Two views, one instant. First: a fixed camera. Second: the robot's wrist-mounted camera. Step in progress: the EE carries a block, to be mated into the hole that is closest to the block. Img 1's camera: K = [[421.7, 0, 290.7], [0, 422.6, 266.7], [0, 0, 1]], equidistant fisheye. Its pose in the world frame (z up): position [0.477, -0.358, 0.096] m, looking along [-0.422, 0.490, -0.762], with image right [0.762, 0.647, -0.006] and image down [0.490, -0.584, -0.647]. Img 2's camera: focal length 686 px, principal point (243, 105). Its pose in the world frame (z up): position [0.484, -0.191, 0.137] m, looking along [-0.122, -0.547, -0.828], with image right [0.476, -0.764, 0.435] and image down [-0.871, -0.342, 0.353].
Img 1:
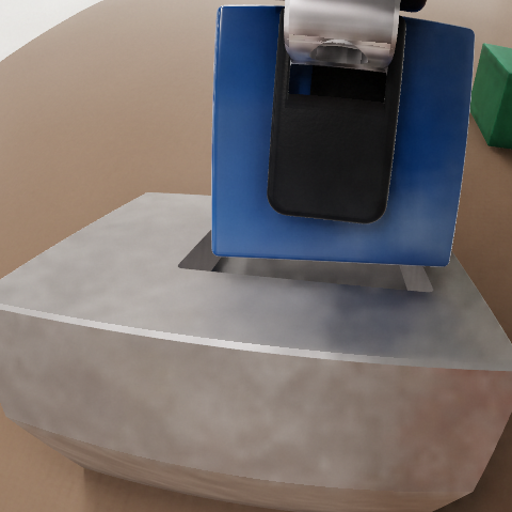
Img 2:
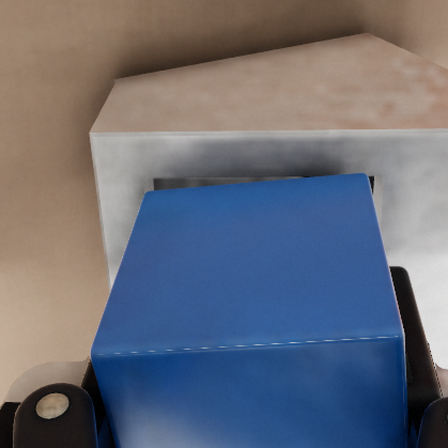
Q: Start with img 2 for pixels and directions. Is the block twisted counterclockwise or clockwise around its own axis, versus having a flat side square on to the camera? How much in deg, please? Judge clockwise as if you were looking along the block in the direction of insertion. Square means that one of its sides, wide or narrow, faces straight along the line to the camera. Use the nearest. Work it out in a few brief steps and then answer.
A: Across its leading end, its midline runs from (162, 278) to (373, 263)
Square to the camera, that would run from (161, 266) to (373, 275)
So it's rolled about 8° counterclockwise
So: 8° counterclockwise

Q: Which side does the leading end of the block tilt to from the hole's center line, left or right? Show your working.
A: Leading end at (266, 271)
30 mm back along its center line: (263, 369)
If it were straight, that would be at (267, 368)
The difference has a component of 4.4 px left
At about 5.23 px/mm, that's 4.4 / 5.23 = 0.8 mm
Its back end leans asin(0.8 / 30) = 2° that way, so its leading end points right
So: Right

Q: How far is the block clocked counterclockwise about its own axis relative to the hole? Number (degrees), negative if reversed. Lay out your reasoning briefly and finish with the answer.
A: Across its leading end, its midline runs from (162, 278) to (373, 263)
Matched to the hole, that would run from (161, 269) to (373, 272)
So it's rolled about 6° counterclockwise
So: 6

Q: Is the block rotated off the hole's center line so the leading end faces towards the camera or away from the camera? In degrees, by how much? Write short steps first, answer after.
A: Leading end at (266, 271)
30 mm back along its center line: (263, 369)
If it were straight, that would be at (267, 368)
The difference has a component of 1.4 px away from the camera
At about 4.0 px/mm, that's 1.4 / 4.0 = 0.4 mm
Its back end leans asin(0.4 / 30) = 1° that way, so its leading end points towards the camera
So: 1° towards

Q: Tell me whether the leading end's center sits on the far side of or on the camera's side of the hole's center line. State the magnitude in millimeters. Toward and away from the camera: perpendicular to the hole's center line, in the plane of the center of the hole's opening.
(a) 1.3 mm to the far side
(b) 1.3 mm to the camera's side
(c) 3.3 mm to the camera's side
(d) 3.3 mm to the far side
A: c

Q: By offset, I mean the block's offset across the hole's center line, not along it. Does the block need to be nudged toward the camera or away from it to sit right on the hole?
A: Away from it
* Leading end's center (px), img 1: (325, 229)
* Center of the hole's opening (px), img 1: (311, 237)
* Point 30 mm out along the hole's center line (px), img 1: (320, 119)
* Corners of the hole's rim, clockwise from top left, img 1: (234, 204), (400, 219), (434, 292), (175, 267)
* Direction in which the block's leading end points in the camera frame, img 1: [-0.05, 0.93, 0.36]
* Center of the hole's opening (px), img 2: (264, 275)
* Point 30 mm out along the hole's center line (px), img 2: (265, 370)
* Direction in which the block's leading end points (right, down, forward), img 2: [0.05, -0.41, 0.91]
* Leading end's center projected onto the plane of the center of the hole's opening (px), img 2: (266, 264)
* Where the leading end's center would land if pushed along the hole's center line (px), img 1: (324, 239)

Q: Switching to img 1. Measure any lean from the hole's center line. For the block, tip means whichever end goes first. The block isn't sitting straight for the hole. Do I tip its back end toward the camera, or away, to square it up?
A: Toward

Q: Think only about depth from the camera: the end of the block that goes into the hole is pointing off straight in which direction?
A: Toward the camera
